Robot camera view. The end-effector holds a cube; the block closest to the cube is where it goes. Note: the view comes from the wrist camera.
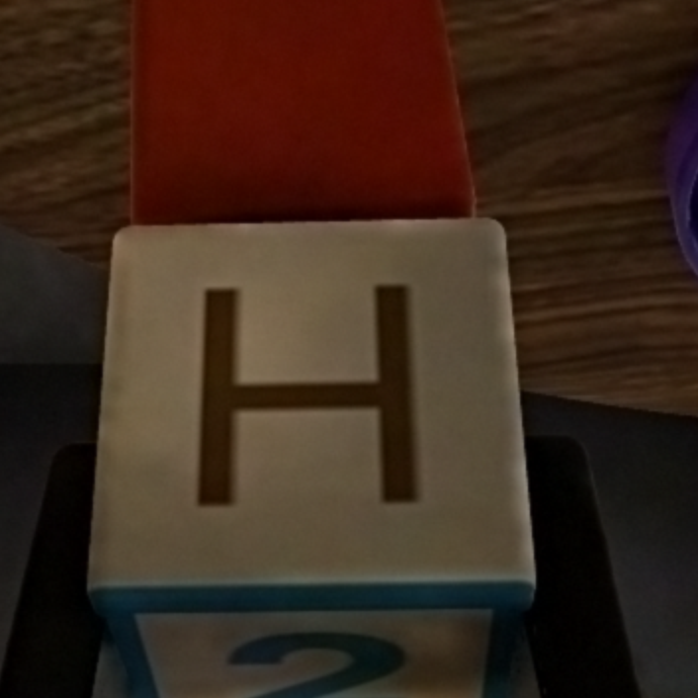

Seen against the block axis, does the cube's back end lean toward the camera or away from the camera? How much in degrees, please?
5.5° away
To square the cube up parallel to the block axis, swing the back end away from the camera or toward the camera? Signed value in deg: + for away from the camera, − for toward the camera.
-5.5
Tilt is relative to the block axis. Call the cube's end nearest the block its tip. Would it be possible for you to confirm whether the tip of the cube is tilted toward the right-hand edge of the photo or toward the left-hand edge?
It is tilted toward the right-hand edge.
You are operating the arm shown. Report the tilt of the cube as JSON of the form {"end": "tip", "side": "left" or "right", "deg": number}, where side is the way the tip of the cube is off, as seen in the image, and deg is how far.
{"end": "tip", "side": "right", "deg": 3.8}
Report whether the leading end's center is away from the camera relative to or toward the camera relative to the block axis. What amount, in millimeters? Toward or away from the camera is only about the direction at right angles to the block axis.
8.8 mm toward
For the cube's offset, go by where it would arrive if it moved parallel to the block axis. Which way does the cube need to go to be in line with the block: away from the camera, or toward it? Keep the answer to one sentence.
It needs to go away from the camera.
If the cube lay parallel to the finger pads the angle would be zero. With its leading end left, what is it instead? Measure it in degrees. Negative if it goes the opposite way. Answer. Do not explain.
0.3
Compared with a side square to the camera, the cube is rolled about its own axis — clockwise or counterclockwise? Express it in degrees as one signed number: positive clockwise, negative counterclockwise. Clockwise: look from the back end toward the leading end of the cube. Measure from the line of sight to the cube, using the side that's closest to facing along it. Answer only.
-1.6
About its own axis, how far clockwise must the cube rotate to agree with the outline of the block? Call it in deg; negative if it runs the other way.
-0.3
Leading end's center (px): (313, 315)
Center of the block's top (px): (311, 317)
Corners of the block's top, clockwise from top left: (127, 227), (479, 199), (470, 396), (164, 420)
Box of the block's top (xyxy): [127, 199, 479, 420]
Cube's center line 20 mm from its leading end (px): (315, 539)
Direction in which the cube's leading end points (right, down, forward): [0.00, -0.79, 0.61]
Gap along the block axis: 6.2 mm
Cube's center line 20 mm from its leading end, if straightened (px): (331, 527)
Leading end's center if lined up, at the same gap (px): (316, 374)
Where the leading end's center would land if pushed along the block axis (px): (308, 258)
